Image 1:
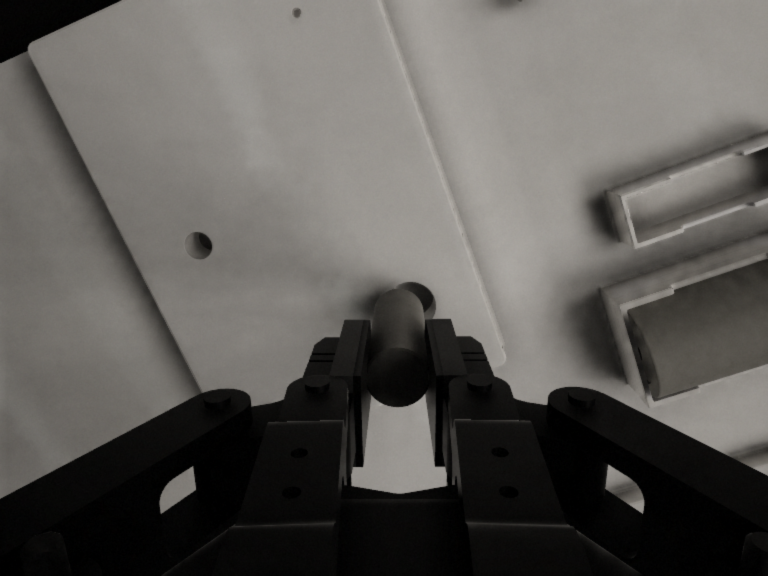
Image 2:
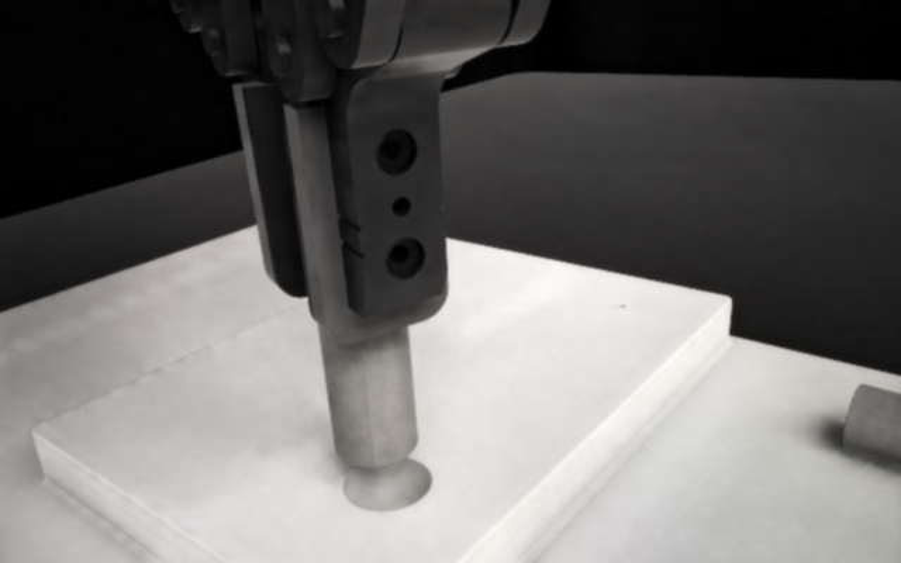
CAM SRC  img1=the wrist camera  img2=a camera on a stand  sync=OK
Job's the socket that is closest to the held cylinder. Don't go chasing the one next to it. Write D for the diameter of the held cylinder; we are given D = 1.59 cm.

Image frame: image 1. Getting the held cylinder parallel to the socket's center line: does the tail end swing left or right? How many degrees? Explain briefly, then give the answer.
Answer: Leading end at x=398, y=311
30 mm back along its center line: x=398, y=348
If it were straight, that would be at x=397, y=346
The difference has a component of 1.1 px right
At about 3.64 px/mm, that's 1.1 / 3.64 = 0.3 mm
Its tail end leans asin(0.3 / 30) = 1° that way, so its leading end points left
=> left, 1°
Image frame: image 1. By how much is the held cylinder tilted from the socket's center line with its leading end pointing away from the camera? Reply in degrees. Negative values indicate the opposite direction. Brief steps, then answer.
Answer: If it were straight, the held cylinder would be seen about 19° from end-on
It's seen about 19° from end-on
Its tail end leans 19 - 19 = 0°
=> 0
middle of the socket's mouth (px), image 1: x=410, y=306
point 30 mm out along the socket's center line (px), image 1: x=410, y=339
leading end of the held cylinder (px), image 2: x=376, y=443
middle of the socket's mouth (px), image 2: x=387, y=482
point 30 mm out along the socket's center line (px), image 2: x=373, y=341
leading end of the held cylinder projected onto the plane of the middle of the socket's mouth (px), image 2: x=379, y=471
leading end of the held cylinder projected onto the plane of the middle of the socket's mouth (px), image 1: x=398, y=305
